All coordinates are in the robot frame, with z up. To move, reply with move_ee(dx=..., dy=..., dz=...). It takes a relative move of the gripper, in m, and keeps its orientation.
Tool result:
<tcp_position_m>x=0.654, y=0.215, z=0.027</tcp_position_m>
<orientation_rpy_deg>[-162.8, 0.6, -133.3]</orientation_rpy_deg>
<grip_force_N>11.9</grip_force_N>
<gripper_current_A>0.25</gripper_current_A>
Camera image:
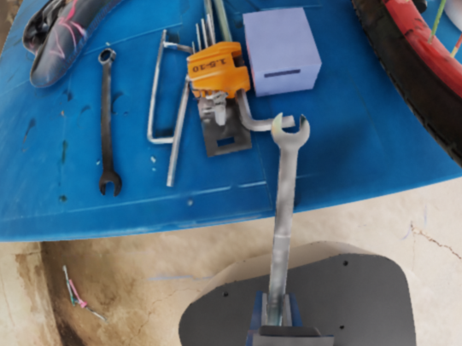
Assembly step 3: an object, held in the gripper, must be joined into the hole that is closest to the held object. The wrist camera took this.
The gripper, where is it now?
x=0.654, y=0.215, z=0.027
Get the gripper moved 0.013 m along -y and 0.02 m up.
move_ee(dx=0.000, dy=-0.013, dz=0.020)
